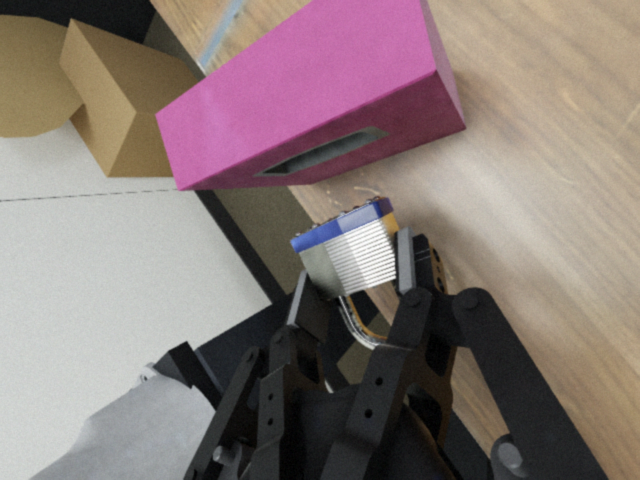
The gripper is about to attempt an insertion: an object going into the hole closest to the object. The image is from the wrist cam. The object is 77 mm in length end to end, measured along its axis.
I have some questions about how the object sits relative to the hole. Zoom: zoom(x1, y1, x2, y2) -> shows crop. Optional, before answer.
zoom(150, 90, 430, 370)
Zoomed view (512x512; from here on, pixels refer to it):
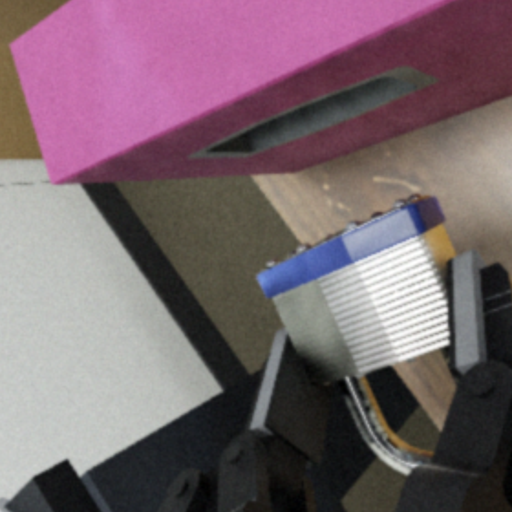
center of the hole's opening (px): (308, 120)
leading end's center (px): (339, 228)
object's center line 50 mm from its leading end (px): (411, 391)
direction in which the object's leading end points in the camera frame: [-0.41, -0.91, -0.02]
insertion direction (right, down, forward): [-0.26, -0.96, -0.05]
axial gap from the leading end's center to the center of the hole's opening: 30 mm
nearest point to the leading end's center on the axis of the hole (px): (338, 228)
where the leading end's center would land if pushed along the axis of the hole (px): (310, 123)
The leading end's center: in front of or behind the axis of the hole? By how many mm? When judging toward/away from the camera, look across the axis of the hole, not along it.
Can't tell exactly from this view: somewhere between 3 mm behind and 13 mm behind. I'd look again from closer, or from another side.
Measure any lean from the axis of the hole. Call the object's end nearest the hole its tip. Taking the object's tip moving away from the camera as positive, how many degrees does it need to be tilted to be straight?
-2°
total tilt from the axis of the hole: 9°
